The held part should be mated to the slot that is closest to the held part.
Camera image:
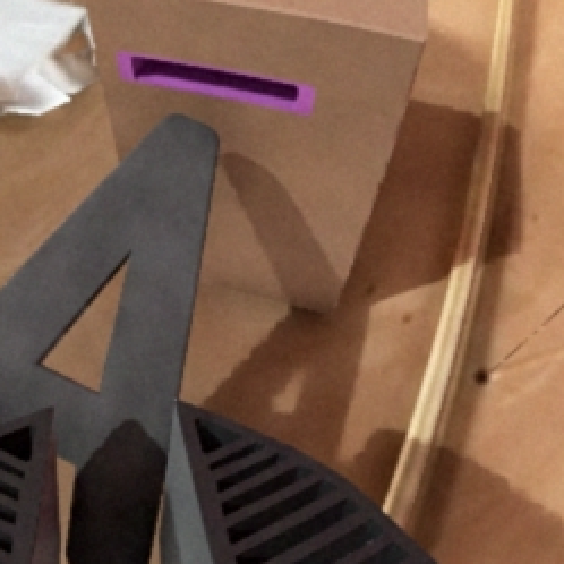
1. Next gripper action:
Swing the held part's tail end 5 deg to the right and 14 deg nearer to the camera, pivoting on its leading end. Twist it 15 deg anticlockwise, as seen from its tail end. Shift the held part 4.7 mm nearer to the camera. Then guide it straight in.
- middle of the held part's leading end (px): (195, 125)
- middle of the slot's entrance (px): (212, 81)
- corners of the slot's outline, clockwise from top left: (130, 55), (299, 85), (296, 110), (134, 79)
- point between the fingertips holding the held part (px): (111, 498)
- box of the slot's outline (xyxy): [130, 55, 299, 110]
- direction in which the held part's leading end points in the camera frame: [0.43, -0.87, 0.26]
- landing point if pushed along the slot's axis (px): (204, 103)
